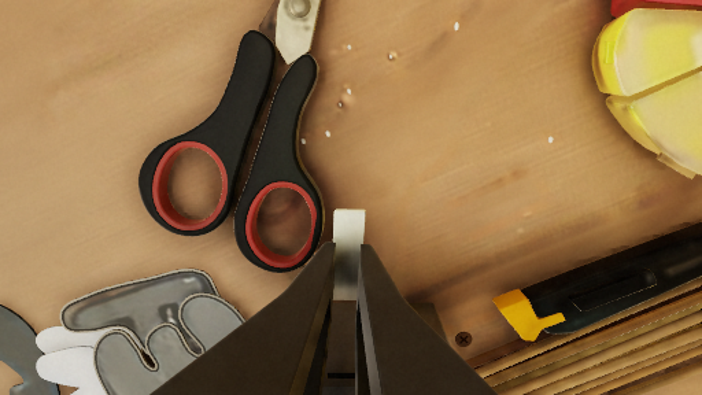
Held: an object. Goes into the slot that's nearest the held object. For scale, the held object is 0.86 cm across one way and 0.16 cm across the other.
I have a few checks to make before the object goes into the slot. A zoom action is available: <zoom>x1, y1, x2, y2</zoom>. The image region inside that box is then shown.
<zoom>200, 125, 470, 395</zoom>
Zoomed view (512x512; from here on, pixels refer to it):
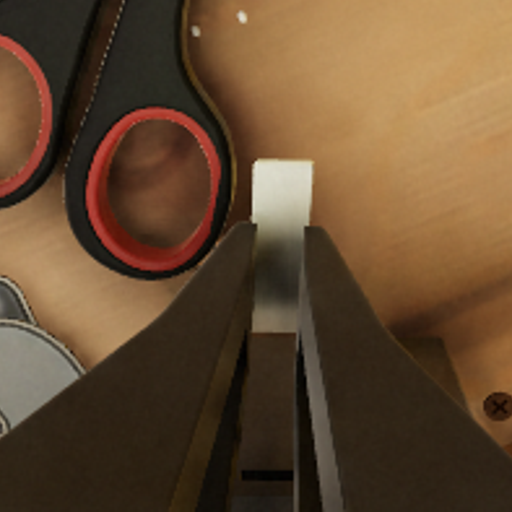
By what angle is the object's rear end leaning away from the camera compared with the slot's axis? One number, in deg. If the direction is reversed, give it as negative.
-13
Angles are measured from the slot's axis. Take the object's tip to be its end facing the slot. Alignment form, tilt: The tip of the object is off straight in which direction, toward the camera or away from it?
The tip is off straight by 13° away from the camera.
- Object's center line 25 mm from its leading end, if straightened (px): [271, 176]
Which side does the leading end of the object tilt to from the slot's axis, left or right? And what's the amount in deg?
Left, 3°
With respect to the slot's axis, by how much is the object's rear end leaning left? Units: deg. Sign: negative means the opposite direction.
-3
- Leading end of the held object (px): [274, 330]
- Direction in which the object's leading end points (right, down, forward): [-0.04, 0.90, 0.43]
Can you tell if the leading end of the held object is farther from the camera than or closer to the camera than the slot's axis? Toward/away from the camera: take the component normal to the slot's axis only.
Farther
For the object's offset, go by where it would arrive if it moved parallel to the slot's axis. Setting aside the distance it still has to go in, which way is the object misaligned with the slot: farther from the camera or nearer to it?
Farther
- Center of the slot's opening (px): [271, 475]
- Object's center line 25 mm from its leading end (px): [280, 191]
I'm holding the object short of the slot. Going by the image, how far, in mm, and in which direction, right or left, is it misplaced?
0.9 mm, right
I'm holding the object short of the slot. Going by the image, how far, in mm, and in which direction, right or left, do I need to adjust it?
0.9 mm, left
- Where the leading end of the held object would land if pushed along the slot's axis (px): [276, 440]
